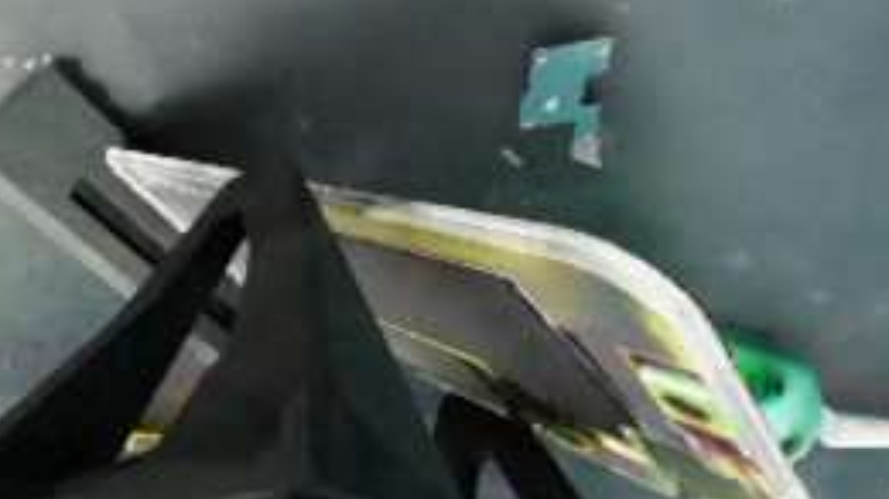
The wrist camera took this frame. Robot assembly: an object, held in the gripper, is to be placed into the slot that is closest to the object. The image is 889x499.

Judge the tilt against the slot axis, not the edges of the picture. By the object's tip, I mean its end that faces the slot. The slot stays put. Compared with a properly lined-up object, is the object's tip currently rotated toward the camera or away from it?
The tip is rotated 7° away from the camera.
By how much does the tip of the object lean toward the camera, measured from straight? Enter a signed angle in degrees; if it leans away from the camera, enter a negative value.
-7°
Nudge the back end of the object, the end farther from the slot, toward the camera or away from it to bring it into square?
Away from it
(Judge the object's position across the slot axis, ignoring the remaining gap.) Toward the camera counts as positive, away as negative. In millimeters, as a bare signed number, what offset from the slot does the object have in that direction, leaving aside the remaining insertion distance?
-3.2
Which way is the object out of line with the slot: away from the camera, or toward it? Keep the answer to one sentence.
It is out of line away from the camera.
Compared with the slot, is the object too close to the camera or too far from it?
Too far
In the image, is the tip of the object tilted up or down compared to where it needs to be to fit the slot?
up
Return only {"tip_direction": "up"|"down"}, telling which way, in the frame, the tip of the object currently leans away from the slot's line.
{"tip_direction": "up"}
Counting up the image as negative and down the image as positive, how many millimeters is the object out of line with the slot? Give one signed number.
-12.5 mm
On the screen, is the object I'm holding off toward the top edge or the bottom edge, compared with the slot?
top
